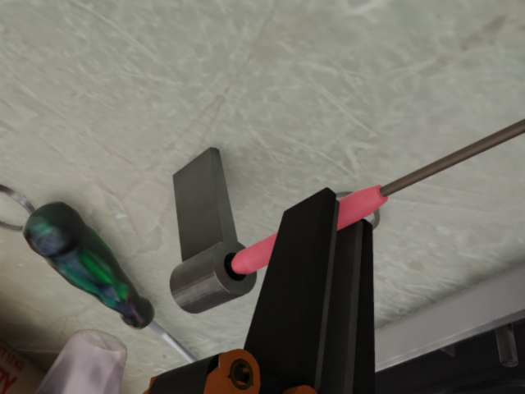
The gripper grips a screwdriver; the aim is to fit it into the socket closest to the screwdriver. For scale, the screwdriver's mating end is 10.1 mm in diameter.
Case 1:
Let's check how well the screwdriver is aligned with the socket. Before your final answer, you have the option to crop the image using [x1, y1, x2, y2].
[200, 230, 300, 330]
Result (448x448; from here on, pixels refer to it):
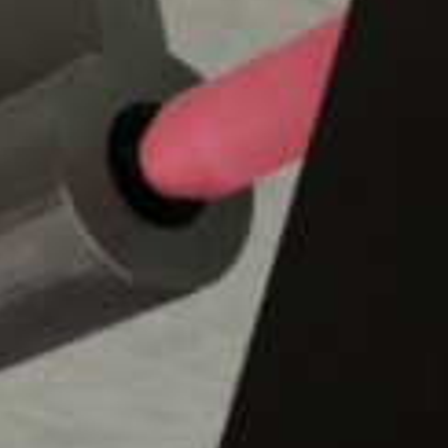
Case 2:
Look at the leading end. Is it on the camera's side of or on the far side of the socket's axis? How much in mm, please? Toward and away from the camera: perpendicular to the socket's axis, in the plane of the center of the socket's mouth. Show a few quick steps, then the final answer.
Leading end at (167, 162), socket at (159, 164)
Gap along the axis ≈ 5.9 mm
Pushed straight in, it lands at (127, 181)
Its miss has a component of 36.4 px towards the camera
Scale that way ≈ 7.68 px/mm
Offset = 36.4 / 7.68 = 4.7 mm
=> Camera's side, 4.7 mm
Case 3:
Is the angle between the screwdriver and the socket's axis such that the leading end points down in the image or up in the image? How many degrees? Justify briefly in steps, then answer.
Leading end at (167, 162)
10 mm back along its center line: (240, 127)
If it were straight, that would be at (240, 127)
The difference has a component of 0.4 px up in the image
At about 11.36 px/mm, that's 0.4 / 11.36 = 0.0 mm
Its tail end leans asin(0.0 / 10) = 0° that way
=> 0 degrees
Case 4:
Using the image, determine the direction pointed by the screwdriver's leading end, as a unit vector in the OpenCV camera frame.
[-0.68, 0.40, 0.62]
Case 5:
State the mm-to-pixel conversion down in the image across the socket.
10.6
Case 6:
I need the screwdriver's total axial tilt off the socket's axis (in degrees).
0 degrees
